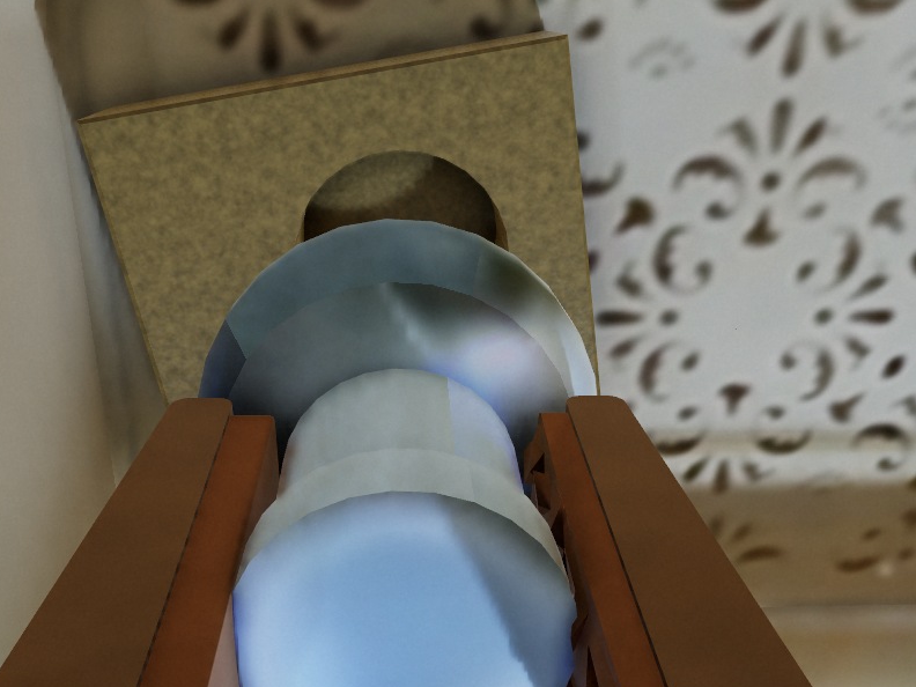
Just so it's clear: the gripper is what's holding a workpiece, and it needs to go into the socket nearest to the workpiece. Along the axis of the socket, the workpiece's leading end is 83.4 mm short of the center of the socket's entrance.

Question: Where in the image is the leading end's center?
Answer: (399, 410)

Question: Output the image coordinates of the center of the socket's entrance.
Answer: (402, 261)

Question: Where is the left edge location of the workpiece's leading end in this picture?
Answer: (206, 413)

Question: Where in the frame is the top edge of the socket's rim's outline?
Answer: (400, 150)

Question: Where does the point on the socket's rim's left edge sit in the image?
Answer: (293, 262)

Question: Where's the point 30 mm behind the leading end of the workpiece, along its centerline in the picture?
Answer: (402, 614)

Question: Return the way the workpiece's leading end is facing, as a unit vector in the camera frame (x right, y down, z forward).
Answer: [-0.04, -0.41, 0.91]

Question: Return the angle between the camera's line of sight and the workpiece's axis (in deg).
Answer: 23 degrees

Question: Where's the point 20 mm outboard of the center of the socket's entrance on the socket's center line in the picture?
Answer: (404, 294)

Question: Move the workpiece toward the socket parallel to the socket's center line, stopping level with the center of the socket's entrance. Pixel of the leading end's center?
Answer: (392, 213)

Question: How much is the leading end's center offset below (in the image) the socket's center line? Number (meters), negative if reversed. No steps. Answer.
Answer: -0.0084

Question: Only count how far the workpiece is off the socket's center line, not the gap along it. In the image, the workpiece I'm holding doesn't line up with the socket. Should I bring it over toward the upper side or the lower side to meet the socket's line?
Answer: lower

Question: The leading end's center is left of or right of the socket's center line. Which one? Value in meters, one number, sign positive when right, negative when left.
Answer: -0.0015

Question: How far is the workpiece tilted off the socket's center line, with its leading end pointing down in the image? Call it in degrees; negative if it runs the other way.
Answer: 1

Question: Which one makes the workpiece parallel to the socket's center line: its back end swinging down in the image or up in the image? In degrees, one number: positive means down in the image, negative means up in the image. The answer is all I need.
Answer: 1
